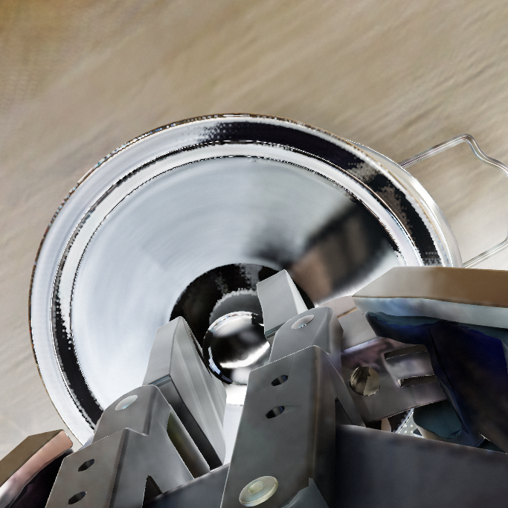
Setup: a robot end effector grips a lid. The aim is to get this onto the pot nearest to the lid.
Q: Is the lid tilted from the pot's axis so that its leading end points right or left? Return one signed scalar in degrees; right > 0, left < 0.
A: -1
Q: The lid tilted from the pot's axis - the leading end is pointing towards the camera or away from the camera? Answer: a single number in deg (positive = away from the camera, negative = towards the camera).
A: -1
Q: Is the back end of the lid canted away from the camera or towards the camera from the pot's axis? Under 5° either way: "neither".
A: neither
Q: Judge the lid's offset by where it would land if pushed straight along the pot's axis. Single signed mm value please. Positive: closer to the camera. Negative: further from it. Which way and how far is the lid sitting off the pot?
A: 8.5
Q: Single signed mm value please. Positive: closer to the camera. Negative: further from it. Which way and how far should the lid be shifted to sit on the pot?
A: -8.5
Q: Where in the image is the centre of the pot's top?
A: (301, 302)
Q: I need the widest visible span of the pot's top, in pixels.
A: 330 px
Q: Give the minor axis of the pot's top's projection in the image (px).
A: 312 px
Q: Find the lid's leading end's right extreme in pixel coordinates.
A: (422, 350)
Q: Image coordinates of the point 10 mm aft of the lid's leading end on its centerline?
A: (243, 346)
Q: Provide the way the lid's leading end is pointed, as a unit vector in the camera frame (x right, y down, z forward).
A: [-0.03, -0.38, 0.92]
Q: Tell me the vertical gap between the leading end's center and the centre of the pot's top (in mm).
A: 54.8 mm
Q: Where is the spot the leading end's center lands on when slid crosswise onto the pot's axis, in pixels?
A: (299, 370)
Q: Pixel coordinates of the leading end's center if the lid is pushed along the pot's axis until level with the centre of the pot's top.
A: (259, 269)
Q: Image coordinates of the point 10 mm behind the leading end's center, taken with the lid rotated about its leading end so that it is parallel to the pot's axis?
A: (243, 345)
